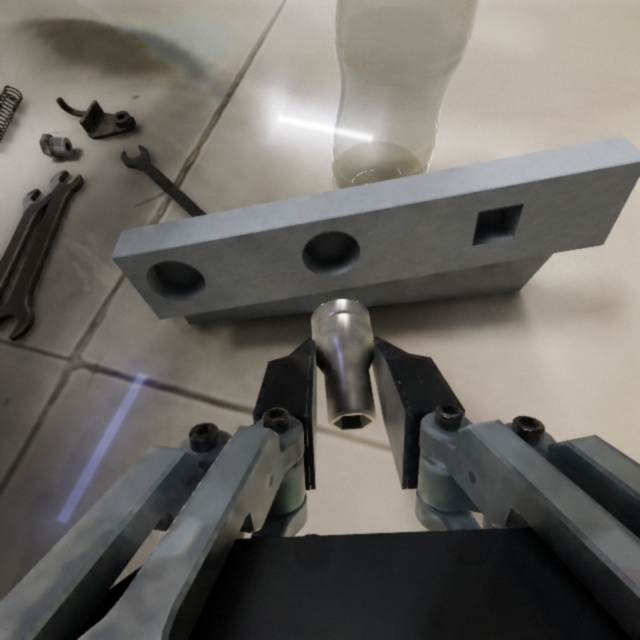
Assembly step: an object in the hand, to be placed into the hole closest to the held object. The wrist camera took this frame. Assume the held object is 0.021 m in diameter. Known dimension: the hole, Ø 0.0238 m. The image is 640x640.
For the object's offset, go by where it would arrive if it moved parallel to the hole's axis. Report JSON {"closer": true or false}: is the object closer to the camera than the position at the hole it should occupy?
{"closer": false}
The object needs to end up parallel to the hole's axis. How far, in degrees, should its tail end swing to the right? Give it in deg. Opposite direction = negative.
0.9
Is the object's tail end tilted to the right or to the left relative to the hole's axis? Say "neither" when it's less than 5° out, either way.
neither
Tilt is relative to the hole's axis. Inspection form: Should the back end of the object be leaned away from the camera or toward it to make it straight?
The back end should be leaned 1.6° toward the camera.
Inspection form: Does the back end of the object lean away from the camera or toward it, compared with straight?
The back end leans 1.6° away from the camera.
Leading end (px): [339, 314]
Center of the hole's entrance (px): [331, 254]
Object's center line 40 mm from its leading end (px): [351, 416]
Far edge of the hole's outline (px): [334, 275]
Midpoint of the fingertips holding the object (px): [342, 343]
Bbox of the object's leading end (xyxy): [312, 295, 366, 330]
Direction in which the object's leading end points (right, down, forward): [-0.06, -0.79, 0.61]
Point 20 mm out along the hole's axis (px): [336, 289]
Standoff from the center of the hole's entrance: 29 mm
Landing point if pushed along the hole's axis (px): [332, 261]
